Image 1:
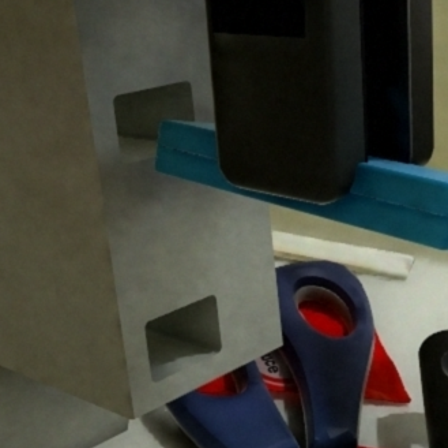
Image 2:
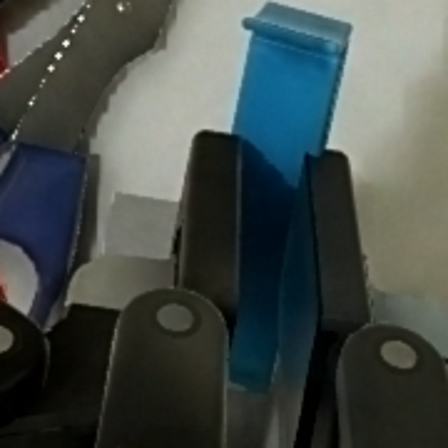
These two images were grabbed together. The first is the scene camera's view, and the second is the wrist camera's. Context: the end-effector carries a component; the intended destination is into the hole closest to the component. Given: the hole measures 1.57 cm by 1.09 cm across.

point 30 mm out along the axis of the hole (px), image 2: (263, 253)
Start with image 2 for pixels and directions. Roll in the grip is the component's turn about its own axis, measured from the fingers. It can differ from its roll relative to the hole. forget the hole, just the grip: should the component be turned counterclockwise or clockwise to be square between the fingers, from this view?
counterclockwise
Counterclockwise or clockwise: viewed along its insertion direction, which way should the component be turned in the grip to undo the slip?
It should be turned counterclockwise in the grip.
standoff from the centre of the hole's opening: 6 mm
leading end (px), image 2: (232, 364)
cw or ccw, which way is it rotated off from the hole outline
cw
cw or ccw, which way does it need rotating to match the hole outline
ccw
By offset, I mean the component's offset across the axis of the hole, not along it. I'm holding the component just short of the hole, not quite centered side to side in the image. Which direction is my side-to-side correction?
Rightward.
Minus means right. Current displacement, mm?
1 mm
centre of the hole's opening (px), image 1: (156, 121)
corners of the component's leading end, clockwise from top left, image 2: (198, 332), (279, 360), (267, 397), (182, 368)
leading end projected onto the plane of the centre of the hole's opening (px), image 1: (161, 143)
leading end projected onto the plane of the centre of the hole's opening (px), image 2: (224, 397)
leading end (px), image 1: (187, 146)
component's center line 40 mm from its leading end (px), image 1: (386, 191)
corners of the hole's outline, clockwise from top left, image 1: (112, 96), (190, 79), (198, 144), (121, 165)
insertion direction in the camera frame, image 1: [-0.76, -0.12, 0.64]
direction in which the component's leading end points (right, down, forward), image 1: [-0.76, -0.19, 0.62]
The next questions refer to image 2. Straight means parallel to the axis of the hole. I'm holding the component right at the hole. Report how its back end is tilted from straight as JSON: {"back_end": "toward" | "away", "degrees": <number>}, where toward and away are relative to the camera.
{"back_end": "away", "degrees": 4}
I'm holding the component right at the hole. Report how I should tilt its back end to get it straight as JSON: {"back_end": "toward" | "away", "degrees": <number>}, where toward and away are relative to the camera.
{"back_end": "toward", "degrees": 4}
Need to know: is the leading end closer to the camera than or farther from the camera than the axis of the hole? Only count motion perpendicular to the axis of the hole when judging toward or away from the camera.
farther
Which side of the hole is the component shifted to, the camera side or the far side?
The far side, 4 mm.
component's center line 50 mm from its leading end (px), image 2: (295, 65)
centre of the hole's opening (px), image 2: (226, 417)
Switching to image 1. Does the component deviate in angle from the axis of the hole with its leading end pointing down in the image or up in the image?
up
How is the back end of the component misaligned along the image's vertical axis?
Tilted down
